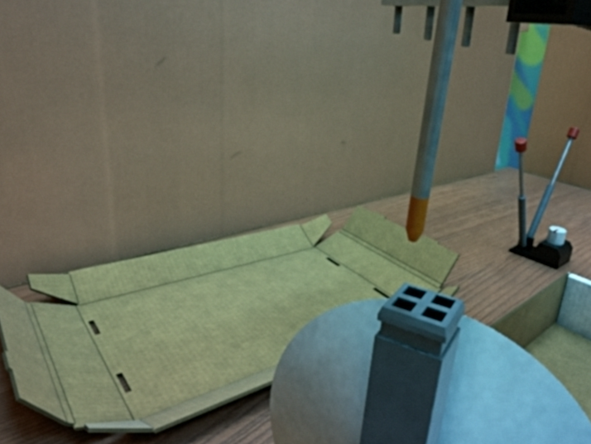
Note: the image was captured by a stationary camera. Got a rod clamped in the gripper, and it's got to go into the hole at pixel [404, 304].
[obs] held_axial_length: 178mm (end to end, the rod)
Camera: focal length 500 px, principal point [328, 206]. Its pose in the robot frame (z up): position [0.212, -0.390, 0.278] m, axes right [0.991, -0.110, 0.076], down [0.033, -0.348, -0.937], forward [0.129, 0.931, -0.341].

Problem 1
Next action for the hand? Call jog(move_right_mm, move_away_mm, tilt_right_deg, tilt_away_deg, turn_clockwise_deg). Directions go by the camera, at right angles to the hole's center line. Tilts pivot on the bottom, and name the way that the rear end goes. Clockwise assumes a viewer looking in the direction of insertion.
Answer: jog(0.2, -6.5, -1, 4, 0)
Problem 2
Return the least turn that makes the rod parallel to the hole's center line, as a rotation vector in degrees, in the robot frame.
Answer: [-4, 0, 0]
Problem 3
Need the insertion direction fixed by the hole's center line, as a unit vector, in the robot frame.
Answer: [0.00, 0.00, -1.00]
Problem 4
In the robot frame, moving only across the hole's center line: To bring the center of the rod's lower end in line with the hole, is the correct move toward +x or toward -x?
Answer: -x
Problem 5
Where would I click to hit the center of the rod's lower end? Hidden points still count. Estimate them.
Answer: [412, 240]
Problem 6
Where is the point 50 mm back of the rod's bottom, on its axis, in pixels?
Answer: [441, 59]
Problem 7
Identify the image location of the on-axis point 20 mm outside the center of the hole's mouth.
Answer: [413, 240]
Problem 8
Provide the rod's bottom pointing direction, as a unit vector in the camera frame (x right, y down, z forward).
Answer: [-0.07, 0.91, 0.40]
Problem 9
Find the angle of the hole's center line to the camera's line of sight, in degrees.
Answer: 60 deg
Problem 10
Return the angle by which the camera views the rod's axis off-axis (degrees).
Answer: 64 deg
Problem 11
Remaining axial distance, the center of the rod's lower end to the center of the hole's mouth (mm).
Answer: 17.0 mm
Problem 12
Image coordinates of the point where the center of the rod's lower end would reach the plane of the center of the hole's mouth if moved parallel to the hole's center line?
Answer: [405, 293]
